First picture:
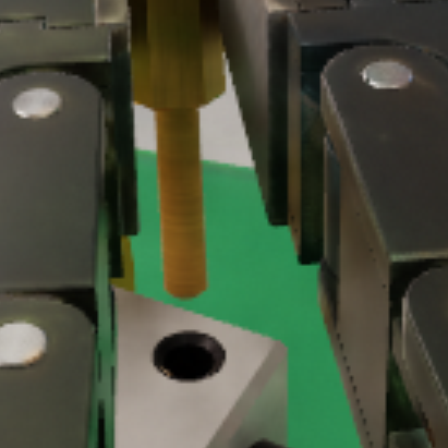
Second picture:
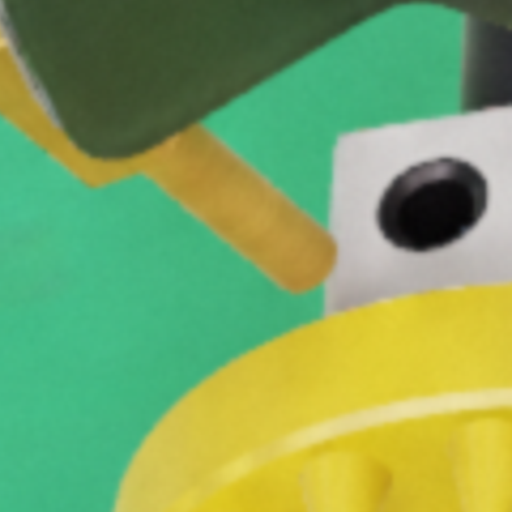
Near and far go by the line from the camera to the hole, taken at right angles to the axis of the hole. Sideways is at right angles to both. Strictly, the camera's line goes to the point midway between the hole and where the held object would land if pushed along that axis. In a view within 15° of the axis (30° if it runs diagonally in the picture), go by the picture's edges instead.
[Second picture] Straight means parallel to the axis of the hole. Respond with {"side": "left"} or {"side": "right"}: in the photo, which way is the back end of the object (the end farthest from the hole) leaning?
{"side": "left"}
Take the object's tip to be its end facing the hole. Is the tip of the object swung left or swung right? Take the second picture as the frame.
It's swung right.
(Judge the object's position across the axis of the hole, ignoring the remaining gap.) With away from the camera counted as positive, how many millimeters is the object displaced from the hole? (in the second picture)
-1 mm
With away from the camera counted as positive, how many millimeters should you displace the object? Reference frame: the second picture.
1 mm
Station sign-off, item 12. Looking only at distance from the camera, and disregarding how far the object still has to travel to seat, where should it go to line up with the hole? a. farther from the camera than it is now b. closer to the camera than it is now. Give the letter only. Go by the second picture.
a
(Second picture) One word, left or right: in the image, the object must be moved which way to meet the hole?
right
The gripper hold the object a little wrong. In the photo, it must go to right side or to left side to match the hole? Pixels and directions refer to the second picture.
Right side
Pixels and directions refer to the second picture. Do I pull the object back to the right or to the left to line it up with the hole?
right
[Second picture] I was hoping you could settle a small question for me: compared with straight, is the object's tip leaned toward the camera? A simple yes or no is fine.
No
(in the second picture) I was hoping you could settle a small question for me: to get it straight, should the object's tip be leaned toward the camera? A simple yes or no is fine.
Yes
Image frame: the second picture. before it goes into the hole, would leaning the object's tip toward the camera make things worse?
no
